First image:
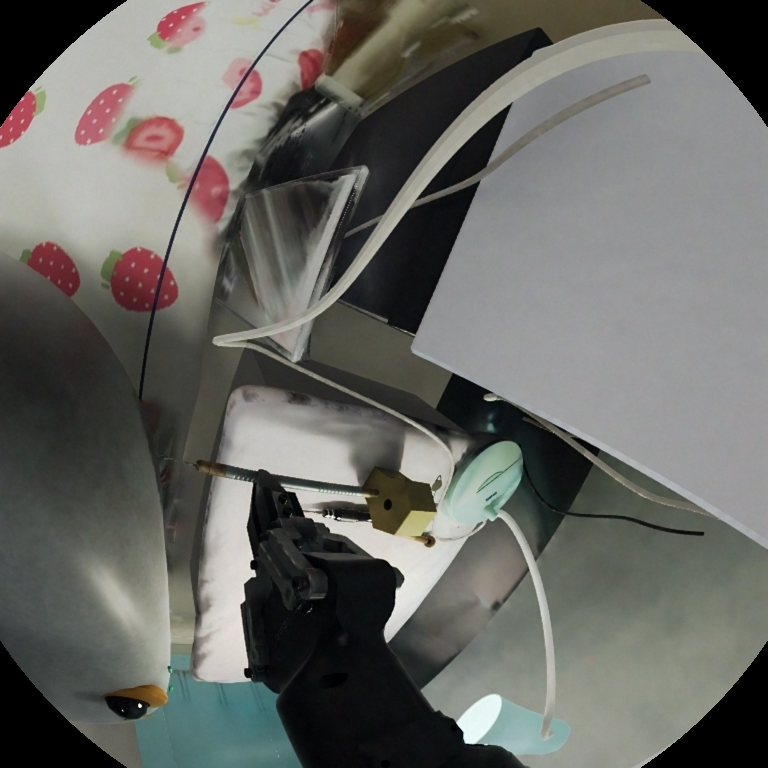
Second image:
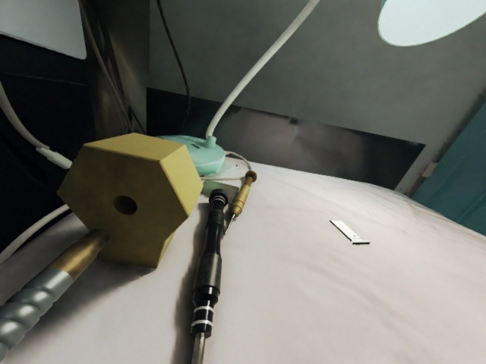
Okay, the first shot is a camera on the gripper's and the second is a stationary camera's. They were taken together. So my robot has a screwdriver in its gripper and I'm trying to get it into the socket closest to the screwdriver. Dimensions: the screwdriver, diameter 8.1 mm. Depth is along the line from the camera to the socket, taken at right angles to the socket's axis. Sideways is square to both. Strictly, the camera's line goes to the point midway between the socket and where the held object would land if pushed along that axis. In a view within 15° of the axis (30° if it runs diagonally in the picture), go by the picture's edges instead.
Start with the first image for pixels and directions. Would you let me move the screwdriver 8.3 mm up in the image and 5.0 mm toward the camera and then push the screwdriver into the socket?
Not yet. That move goes the wrong way. Tilt the screwdriver's back end 3 degrees up in the image, pivoting on its leading end. Move the screwdriver 8.3 mm down in the image and 5.0 mm toward the camera. Then guide it straight in.
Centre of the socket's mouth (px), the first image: x=387, y=504
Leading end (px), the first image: x=377, y=493
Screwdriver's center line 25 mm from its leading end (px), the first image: x=351, y=490
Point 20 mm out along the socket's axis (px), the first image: x=368, y=502
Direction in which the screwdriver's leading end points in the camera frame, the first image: [0.75, 0.28, 0.60]
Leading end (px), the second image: x=101, y=233
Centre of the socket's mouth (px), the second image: x=125, y=205
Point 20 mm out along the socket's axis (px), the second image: x=83, y=241
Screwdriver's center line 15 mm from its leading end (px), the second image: x=66, y=268
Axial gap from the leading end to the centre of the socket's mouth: 8.2 mm
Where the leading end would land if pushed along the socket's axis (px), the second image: x=116, y=220
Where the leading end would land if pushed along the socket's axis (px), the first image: x=384, y=494
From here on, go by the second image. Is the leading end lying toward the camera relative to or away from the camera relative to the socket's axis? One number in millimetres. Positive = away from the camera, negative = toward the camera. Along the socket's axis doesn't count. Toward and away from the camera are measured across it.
9.4
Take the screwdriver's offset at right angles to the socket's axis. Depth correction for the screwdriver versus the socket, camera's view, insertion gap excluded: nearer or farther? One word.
nearer
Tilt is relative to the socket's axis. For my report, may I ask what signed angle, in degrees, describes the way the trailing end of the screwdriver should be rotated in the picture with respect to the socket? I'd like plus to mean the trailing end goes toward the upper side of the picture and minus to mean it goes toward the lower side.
+2°
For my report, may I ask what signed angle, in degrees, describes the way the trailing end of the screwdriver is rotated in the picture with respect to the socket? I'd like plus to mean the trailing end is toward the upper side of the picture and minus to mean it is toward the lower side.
-2°
